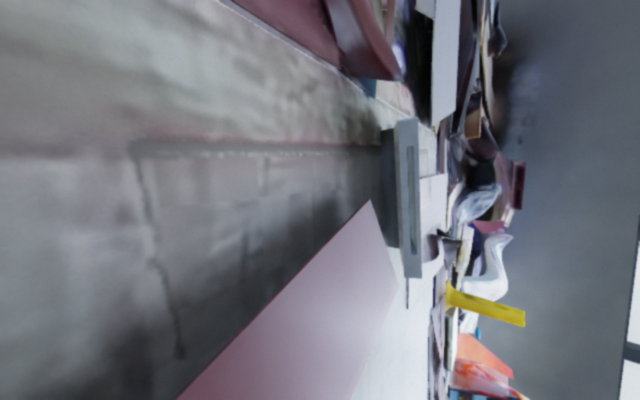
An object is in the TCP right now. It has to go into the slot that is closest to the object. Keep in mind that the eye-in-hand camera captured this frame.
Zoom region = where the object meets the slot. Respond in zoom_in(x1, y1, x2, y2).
zoom_in(270, 30, 640, 400)
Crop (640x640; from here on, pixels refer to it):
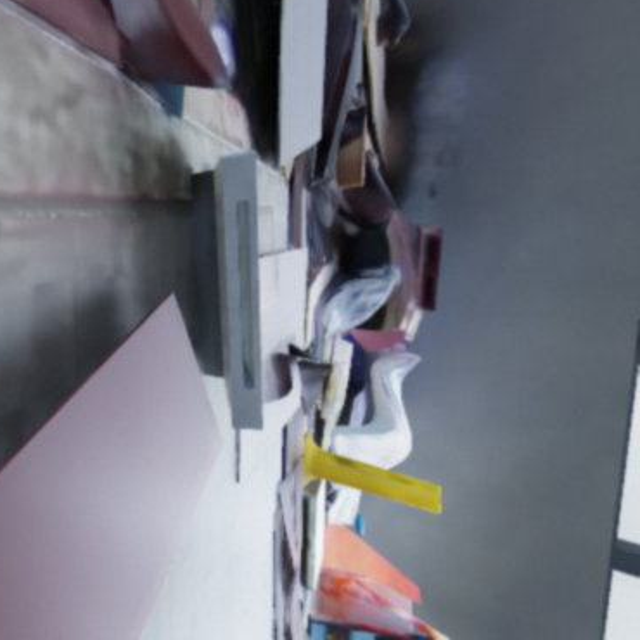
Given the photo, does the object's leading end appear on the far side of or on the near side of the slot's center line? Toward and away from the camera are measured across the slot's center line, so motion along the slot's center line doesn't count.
far side
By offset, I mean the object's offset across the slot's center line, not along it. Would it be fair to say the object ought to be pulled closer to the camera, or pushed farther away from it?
pulled
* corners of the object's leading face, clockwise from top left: (170, 291), (174, 291), (224, 442), (220, 441)
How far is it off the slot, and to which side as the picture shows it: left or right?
21.4 mm to the left
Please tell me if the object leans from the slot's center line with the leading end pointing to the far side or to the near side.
near side
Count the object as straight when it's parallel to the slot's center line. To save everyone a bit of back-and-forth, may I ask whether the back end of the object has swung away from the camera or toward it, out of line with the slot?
Away
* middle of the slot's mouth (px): (246, 300)
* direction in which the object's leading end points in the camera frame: [0.59, -0.43, 0.68]
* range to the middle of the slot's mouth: 13.9 cm
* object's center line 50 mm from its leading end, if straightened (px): (202, 462)
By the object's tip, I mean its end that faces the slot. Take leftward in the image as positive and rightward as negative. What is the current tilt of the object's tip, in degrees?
-23°
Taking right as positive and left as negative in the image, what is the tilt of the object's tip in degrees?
23°
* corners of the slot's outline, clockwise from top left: (237, 201), (248, 200), (254, 388), (243, 388)
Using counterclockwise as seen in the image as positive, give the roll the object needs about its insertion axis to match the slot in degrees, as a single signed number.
-11
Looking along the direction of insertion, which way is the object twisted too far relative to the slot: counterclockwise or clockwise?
counterclockwise
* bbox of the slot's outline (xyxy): [237, 200, 254, 388]
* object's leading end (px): (199, 371)
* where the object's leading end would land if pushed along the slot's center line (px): (198, 364)
